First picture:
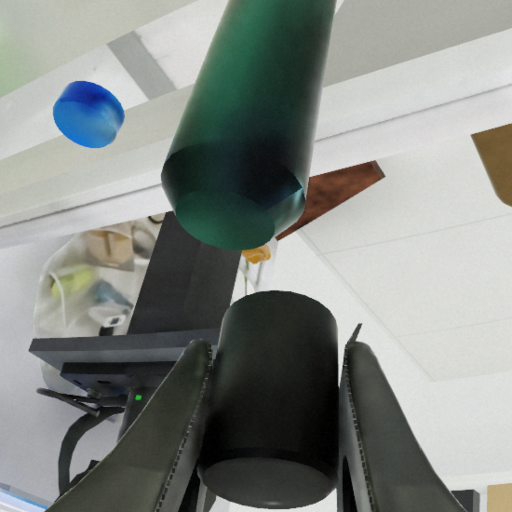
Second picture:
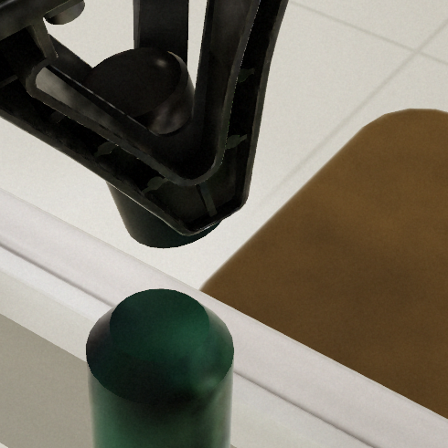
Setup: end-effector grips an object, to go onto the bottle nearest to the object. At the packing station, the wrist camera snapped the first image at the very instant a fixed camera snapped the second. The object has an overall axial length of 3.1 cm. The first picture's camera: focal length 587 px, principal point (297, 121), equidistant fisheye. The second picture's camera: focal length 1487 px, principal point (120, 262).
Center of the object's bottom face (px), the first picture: (279, 329)
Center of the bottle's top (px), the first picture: (224, 221)
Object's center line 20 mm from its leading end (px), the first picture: (272, 422)
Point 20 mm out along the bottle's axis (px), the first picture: (200, 316)
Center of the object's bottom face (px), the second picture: (177, 207)
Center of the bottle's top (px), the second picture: (159, 324)
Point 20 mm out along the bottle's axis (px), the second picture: (158, 248)
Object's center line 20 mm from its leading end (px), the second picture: (147, 130)
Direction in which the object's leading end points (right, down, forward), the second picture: [0.29, 0.66, 0.69]
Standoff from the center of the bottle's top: 15.9 mm
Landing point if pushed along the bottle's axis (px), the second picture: (177, 266)
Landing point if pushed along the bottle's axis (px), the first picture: (291, 257)
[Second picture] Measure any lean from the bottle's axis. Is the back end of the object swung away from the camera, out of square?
No
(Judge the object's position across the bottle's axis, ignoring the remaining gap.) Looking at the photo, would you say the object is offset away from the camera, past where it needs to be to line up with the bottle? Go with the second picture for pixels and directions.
Yes
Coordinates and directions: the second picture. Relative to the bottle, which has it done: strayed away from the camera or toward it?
away
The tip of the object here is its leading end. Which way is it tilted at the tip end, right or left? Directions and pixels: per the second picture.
right
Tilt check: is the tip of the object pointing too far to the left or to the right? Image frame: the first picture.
left
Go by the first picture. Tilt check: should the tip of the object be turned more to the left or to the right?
right
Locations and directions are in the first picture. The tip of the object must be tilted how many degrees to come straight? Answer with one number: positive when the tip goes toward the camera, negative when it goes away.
+15°
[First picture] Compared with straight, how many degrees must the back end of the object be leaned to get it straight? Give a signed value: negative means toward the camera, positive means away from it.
+15°
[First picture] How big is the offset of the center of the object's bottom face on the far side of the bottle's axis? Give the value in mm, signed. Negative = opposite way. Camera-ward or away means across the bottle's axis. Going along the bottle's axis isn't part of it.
+7.4
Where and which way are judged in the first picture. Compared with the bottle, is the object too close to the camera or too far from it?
Too far
